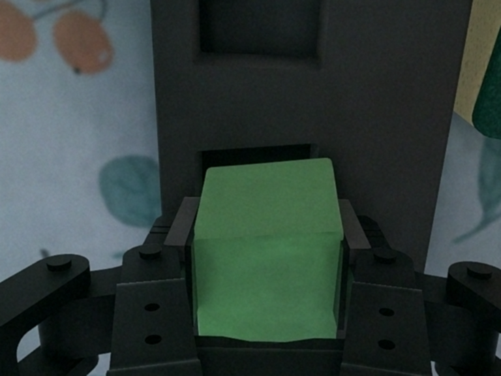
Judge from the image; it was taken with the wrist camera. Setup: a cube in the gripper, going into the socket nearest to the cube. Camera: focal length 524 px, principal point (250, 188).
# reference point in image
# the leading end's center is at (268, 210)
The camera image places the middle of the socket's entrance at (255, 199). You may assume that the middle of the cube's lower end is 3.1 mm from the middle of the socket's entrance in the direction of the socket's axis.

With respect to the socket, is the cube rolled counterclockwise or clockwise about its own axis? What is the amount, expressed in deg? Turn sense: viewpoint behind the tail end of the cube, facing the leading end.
counterclockwise, 1°
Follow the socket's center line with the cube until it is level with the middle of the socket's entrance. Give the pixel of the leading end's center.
(268, 205)
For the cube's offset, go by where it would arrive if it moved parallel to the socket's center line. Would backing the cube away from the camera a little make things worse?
Yes
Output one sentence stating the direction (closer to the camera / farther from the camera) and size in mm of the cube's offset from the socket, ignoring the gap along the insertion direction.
The cube is 2.3 mm farther from the camera.
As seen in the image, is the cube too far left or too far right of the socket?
Too far right
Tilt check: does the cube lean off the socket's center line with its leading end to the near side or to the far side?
near side
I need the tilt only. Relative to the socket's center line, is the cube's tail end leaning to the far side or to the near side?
far side
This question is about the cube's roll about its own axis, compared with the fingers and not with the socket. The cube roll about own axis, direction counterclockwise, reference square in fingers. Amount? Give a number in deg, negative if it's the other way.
1
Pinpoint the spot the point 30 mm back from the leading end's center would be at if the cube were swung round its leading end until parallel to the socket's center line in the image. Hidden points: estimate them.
(270, 259)
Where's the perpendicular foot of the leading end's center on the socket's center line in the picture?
(255, 203)
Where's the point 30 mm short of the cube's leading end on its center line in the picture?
(268, 269)
